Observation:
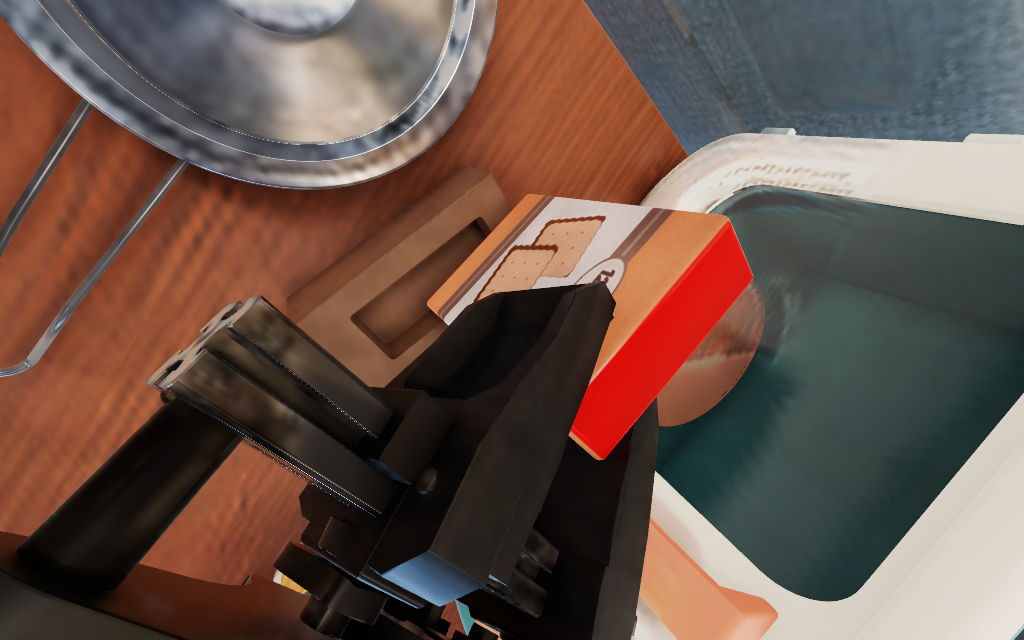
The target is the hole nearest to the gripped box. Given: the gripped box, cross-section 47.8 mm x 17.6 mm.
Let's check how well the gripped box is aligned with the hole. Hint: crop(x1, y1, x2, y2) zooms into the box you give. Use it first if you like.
crop(240, 0, 760, 520)
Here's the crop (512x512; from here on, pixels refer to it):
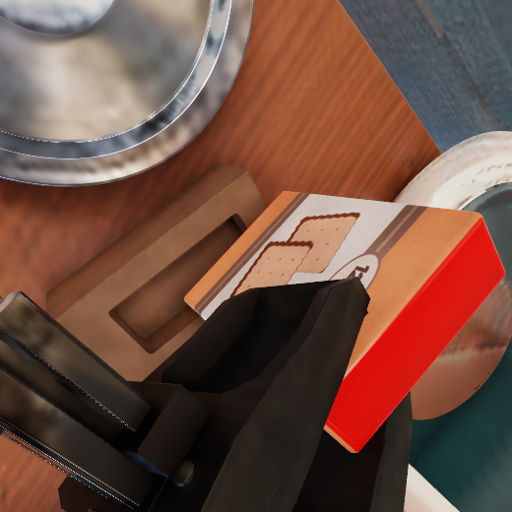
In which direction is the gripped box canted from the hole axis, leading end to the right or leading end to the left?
Left
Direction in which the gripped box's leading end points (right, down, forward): [-0.46, -0.30, 0.83]
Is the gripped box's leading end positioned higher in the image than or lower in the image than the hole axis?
Higher
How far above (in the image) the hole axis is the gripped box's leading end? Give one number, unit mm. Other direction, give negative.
7.1
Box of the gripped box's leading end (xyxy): [180, 188, 310, 330]
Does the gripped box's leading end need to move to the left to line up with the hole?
Yes
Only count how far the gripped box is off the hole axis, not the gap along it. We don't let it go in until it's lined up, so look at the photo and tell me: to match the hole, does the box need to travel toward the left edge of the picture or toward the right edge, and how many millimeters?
Toward the left edge, 18.5 mm
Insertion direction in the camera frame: [-0.42, -0.40, 0.81]
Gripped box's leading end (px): (249, 260)
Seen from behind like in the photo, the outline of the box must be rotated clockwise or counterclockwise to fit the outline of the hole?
clockwise
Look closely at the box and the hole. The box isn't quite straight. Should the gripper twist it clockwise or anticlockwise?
clockwise
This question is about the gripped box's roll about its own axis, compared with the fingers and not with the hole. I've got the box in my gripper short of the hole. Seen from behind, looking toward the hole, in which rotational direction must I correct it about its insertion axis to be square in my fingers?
Clockwise
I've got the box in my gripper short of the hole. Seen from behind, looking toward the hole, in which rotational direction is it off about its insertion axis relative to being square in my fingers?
Counter-clockwise
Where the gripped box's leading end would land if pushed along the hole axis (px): (244, 257)
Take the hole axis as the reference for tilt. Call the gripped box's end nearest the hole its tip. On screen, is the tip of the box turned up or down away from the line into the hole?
down
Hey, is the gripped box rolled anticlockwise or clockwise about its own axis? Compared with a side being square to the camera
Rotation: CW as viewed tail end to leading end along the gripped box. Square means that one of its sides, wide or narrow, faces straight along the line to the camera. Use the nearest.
Clockwise
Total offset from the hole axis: 19.8 mm
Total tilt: 6°
